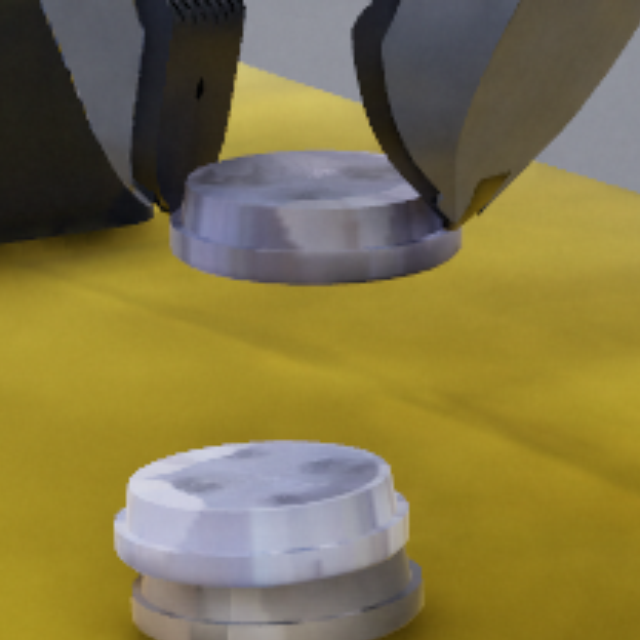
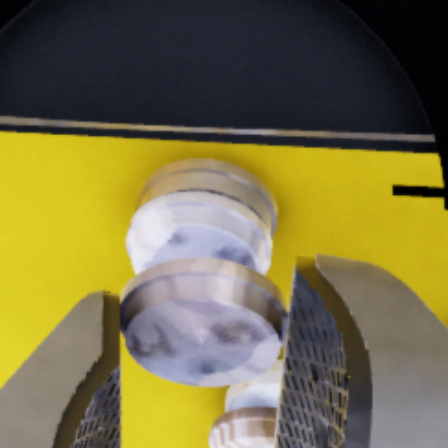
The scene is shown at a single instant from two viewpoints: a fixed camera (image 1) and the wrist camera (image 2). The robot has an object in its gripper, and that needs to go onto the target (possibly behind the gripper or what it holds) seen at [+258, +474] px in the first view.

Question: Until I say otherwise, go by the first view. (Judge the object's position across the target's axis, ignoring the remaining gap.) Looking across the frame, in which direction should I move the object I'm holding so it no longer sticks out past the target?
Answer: To the left.
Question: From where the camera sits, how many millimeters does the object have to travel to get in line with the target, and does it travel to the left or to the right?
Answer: 5.9 mm, to the left
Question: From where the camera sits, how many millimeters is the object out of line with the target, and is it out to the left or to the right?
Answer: 5.9 mm, to the right
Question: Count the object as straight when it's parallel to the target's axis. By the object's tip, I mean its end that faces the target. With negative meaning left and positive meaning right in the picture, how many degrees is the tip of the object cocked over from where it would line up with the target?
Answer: -3°
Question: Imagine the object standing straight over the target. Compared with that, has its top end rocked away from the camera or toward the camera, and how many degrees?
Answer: Toward the camera, 2 degrees.
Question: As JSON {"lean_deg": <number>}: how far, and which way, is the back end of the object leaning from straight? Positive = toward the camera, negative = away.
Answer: {"lean_deg": 2}
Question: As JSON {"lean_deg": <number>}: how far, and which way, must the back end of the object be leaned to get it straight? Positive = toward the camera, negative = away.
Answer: {"lean_deg": -2}
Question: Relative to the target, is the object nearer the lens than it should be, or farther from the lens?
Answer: Farther
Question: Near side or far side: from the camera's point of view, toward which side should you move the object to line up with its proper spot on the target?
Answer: Near side
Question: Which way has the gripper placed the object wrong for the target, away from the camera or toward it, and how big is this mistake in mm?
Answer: Away from the camera, 10.8 mm.
